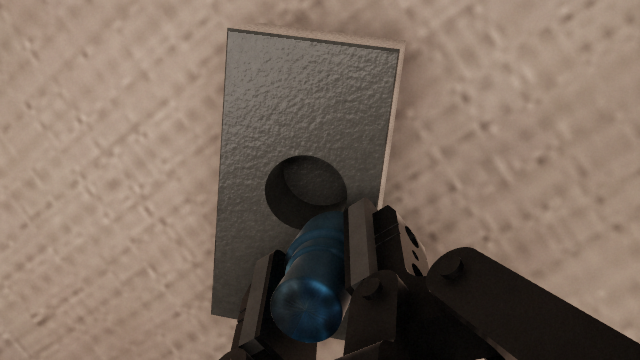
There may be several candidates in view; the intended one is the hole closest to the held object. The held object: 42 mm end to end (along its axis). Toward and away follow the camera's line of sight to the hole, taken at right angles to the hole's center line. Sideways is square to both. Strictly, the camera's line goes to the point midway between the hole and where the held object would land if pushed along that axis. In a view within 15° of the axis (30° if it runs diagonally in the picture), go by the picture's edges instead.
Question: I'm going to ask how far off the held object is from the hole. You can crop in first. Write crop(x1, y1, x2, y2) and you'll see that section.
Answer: crop(180, 40, 470, 330)
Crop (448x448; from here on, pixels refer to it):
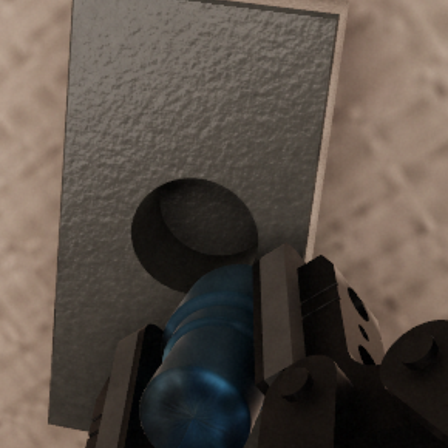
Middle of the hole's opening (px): [193, 237]
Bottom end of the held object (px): [245, 320]
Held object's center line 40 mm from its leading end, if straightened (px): [205, 421]
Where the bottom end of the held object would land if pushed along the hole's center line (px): [254, 299]
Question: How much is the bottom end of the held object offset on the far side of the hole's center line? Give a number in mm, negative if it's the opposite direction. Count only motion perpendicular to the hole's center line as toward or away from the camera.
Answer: 5.9
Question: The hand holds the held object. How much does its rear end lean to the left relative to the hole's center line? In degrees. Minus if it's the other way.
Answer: 1
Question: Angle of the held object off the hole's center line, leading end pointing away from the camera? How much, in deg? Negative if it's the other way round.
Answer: 1
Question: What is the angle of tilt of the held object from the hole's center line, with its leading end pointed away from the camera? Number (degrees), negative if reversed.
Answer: 1
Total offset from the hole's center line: 17.8 mm
